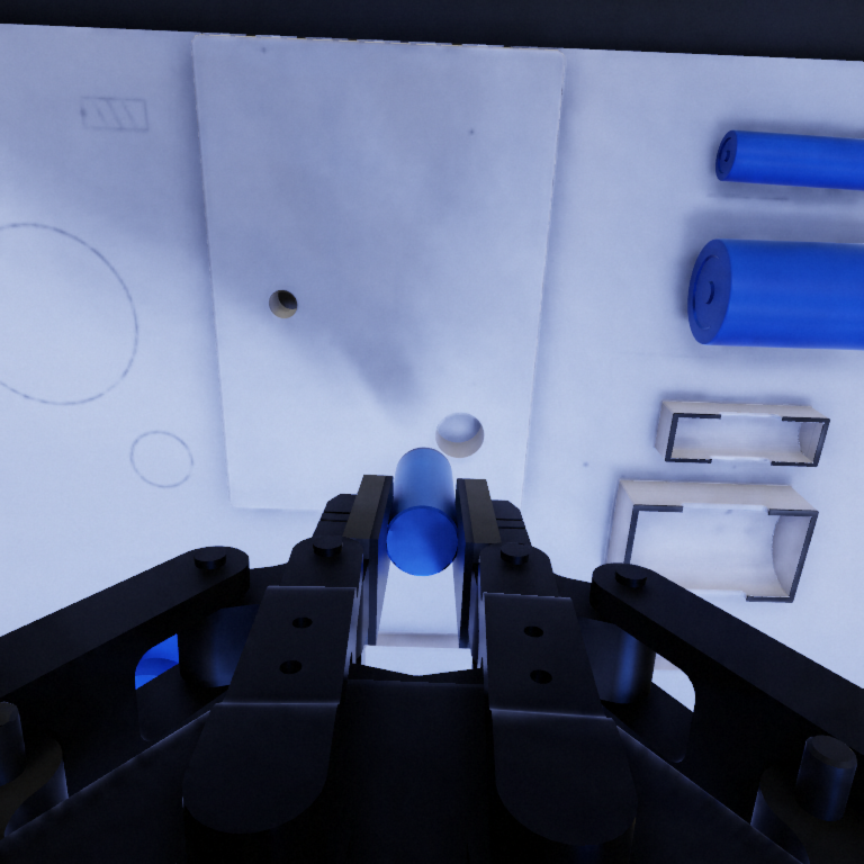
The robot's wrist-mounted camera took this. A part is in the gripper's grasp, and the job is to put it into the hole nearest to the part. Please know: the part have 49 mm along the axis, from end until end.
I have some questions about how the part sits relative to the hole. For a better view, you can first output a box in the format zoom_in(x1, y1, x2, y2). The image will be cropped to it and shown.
zoom_in(210, 390, 560, 740)
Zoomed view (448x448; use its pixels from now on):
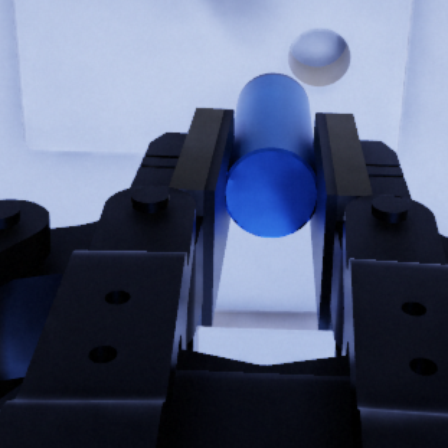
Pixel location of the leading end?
x=273, y=107
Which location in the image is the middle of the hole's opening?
x=319, y=58
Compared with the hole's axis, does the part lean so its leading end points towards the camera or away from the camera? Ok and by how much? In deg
8 degrees away
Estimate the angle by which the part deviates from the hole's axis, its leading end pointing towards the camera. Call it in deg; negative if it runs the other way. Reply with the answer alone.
-8
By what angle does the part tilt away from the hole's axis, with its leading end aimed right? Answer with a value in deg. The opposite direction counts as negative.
0
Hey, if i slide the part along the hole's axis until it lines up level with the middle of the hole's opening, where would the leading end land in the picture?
x=274, y=36
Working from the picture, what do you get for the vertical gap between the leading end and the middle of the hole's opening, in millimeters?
44
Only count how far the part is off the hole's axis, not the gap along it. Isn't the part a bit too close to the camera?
Yes
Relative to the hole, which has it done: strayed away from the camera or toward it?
toward
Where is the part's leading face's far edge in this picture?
x=275, y=141
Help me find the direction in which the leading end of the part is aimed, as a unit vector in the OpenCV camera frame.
[0.00, -0.24, 0.97]
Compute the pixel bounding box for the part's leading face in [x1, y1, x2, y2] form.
[236, 72, 309, 141]
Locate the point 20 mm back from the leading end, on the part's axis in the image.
x=272, y=137
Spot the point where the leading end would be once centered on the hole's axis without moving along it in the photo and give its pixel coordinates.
x=326, y=132
